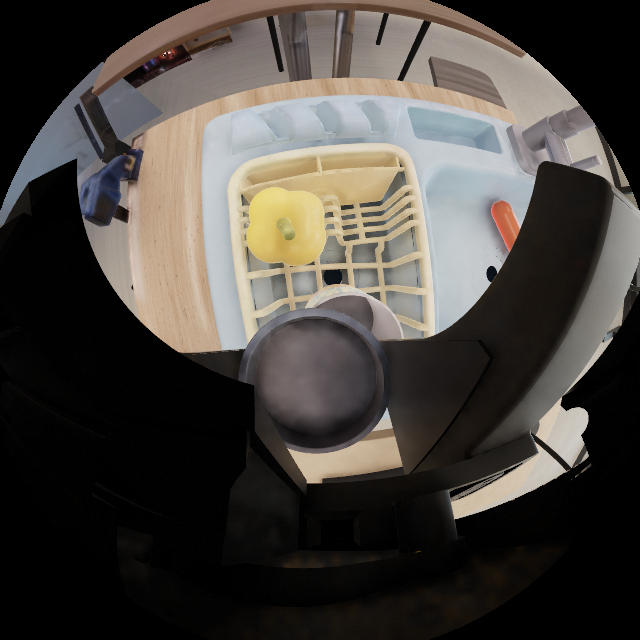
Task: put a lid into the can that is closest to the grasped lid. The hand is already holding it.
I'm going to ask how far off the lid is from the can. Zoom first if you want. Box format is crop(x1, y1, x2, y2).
crop(210, 240, 480, 510)
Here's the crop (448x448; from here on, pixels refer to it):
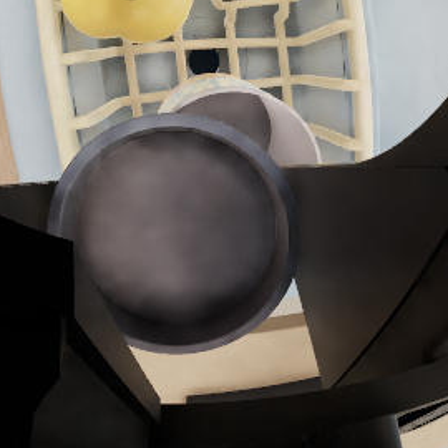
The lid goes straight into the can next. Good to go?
Not yet. Tilt the lid's tail end 11° further from the camera, pivoting on its leading end. Move the lid 19.4 mm to the right and 4.7 mm nearer to the camera. Then guide it straight in.
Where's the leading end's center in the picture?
(174, 233)
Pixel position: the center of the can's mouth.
(232, 182)
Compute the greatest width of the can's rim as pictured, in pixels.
180 px
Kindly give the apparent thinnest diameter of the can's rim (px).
168 px
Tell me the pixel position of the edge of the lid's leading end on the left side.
(75, 243)
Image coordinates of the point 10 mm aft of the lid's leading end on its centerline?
(171, 243)
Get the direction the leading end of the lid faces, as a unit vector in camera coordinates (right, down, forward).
[0.04, -0.02, 1.00]
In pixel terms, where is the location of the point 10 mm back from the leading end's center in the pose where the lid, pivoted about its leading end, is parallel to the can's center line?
(173, 250)
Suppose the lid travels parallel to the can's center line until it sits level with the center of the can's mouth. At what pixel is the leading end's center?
(175, 204)
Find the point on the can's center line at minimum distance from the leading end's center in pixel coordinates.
(241, 208)
